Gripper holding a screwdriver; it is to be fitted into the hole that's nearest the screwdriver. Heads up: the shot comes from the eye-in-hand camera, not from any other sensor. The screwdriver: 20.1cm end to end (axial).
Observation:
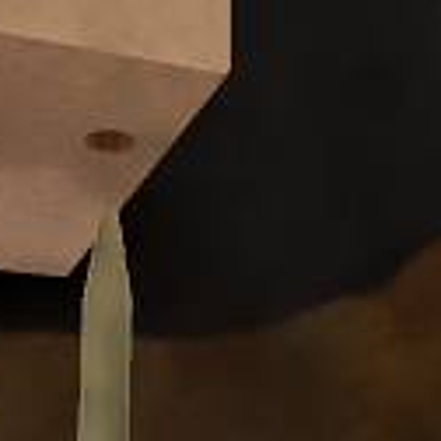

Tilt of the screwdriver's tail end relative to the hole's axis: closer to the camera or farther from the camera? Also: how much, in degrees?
2° farther
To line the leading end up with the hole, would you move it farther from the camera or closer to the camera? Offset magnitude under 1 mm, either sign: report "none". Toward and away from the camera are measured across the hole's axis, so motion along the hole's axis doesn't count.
farther
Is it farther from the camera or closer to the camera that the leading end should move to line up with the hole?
farther
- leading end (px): (109, 209)
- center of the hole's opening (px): (110, 141)
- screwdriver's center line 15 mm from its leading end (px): (107, 321)
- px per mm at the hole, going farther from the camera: 3.0
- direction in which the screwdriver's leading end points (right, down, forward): [-0.02, -0.96, 0.28]
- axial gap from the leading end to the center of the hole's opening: 12 mm
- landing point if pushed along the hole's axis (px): (112, 127)
